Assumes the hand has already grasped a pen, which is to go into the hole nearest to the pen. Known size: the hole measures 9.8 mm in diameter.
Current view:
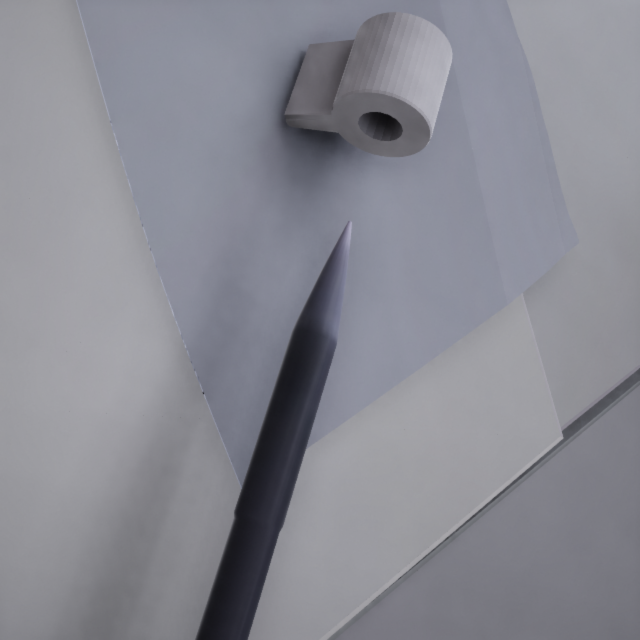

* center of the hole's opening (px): (380, 126)
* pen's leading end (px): (350, 222)
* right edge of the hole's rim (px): (402, 133)
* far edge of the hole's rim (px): (376, 139)
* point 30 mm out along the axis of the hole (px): (343, 248)
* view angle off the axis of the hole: 55 deg
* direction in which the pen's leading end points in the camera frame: [0.27, -0.91, 0.32]
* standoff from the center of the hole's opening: 25.0 mm
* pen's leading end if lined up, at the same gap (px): (350, 227)
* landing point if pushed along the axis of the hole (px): (380, 120)
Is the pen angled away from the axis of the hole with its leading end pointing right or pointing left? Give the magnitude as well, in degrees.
0 deg
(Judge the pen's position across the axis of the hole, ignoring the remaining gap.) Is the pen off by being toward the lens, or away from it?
Toward the lens, 2.1 mm.
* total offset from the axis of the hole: 2.2 mm
